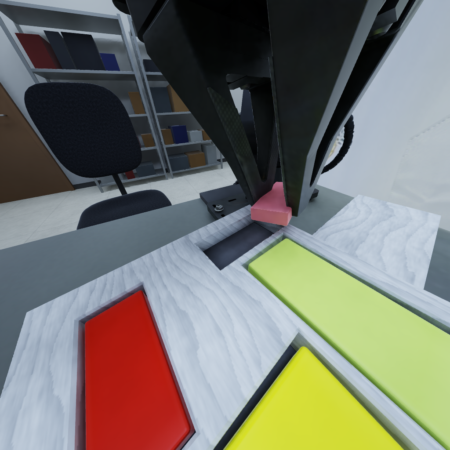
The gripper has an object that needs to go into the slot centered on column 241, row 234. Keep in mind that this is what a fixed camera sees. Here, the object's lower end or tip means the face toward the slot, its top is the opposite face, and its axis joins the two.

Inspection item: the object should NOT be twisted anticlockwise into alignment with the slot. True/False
True
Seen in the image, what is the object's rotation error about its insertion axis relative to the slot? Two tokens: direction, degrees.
anticlockwise 19
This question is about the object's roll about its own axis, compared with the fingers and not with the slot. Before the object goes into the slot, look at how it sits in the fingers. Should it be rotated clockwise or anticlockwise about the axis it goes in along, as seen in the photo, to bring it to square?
It should be rotated clockwise.
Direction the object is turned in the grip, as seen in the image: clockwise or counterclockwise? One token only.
counterclockwise
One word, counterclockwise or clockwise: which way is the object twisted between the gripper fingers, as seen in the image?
counterclockwise
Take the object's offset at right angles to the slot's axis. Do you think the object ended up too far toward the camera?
No
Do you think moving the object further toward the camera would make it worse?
No
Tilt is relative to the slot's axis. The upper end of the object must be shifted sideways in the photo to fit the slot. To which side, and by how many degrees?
Right, 6°
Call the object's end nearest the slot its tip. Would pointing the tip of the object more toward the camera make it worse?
Yes
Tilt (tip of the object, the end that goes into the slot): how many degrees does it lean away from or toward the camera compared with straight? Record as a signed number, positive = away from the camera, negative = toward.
-3°
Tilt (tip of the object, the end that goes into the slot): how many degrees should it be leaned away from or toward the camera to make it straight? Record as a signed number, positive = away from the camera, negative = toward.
3°
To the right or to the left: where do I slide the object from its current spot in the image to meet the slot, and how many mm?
To the left, 19.9 mm
